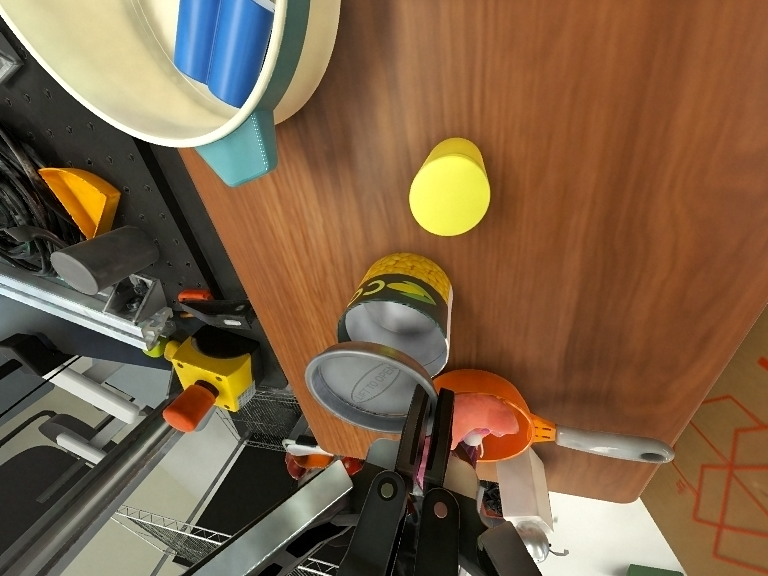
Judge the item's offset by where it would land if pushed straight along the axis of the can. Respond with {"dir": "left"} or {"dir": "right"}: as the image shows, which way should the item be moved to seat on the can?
{"dir": "right"}
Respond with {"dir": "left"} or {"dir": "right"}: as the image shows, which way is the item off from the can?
{"dir": "left"}
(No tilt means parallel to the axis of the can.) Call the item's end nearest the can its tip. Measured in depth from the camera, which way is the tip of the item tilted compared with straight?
Toward the camera
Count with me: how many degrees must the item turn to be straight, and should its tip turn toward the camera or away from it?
6 degrees, away from the camera.
